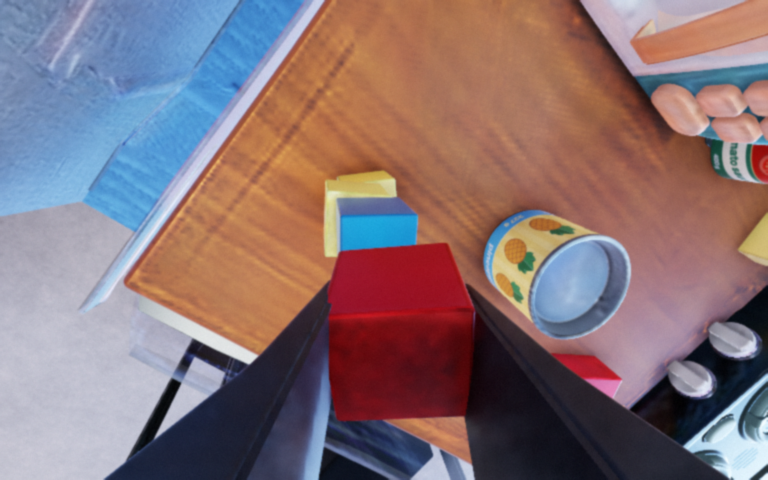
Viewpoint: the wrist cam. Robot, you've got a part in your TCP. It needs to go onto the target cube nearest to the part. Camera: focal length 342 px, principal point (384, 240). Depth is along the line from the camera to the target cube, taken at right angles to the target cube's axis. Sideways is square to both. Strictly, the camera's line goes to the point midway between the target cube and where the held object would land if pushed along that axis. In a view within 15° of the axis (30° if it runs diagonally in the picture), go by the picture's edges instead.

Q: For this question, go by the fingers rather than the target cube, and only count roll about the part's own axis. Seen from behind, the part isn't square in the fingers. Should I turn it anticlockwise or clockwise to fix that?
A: clockwise

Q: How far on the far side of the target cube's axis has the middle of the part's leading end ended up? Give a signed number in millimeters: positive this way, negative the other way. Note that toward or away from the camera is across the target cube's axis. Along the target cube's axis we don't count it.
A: -1.6

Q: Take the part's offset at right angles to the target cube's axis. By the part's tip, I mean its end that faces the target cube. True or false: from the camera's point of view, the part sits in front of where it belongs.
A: True

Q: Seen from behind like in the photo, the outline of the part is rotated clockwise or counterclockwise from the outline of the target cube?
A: counterclockwise

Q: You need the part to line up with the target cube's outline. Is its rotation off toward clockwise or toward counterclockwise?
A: It's off toward counterclockwise.

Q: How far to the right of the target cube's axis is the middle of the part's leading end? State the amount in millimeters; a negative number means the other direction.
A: -0.5
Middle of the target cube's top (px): (379, 252)
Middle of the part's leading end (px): (396, 292)
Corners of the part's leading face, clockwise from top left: (337, 248), (450, 241), (449, 330), (350, 335)
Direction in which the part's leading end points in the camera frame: [0.00, -0.42, 0.91]
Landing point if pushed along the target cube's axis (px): (376, 249)
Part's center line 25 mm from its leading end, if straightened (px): (422, 347)
